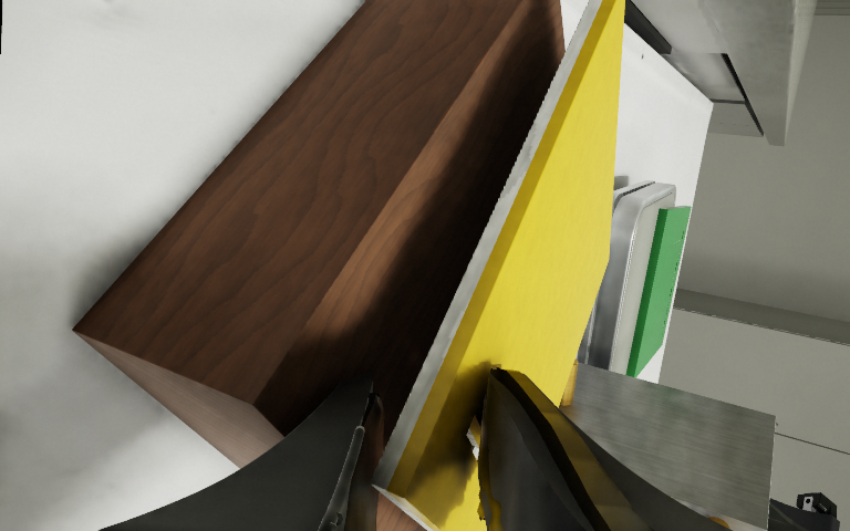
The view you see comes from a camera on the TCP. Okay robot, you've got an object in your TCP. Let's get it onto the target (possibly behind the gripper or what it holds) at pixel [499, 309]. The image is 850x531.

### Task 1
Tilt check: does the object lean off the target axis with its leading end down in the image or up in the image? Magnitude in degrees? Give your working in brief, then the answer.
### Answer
Leading end at (531, 318)
10 mm back along its center line: (568, 329)
If it were straight, that would be at (567, 327)
The difference has a component of 1.5 px down in the image
At about 3.85 px/mm, that's 1.5 / 3.85 = 0.4 mm
Its tail end leans asin(0.4 / 10) = 2° that way, so its leading end points up in the image
So: up, 2°

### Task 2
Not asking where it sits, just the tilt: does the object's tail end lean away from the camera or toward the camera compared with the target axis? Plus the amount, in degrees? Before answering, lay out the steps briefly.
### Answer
If it were straight, the object would be seen about 73° from end-on
It's seen about 78° from end-on
Its tail end leans 78 - 73 = 5° away from the camera, so its leading end points toward the camera
So: away, 5°

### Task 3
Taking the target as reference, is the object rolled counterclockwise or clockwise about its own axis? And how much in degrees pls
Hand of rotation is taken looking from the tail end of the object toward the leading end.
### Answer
counterclockwise, 6°

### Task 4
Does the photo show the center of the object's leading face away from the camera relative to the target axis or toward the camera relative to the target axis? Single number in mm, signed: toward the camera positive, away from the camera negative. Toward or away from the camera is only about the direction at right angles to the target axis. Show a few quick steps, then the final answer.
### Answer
Leading end at (531, 318), target at (499, 309)
Gap along the axis ≈ 8.9 mm
Pushed straight on, it lands at (500, 311)
Its miss has a component of 1.5 px away from the camera
Scale that way ≈ 1.28 px/mm
Offset = 1.5 / 1.28 = 1.2 mm
So: -1.2

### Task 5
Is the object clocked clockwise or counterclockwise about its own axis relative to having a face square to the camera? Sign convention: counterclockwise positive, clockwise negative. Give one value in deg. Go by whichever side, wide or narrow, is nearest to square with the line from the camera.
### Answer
-24

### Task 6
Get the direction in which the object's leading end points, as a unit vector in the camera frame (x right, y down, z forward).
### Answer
[-0.89, -0.24, 0.38]

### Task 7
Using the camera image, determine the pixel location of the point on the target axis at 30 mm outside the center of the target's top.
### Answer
(610, 337)
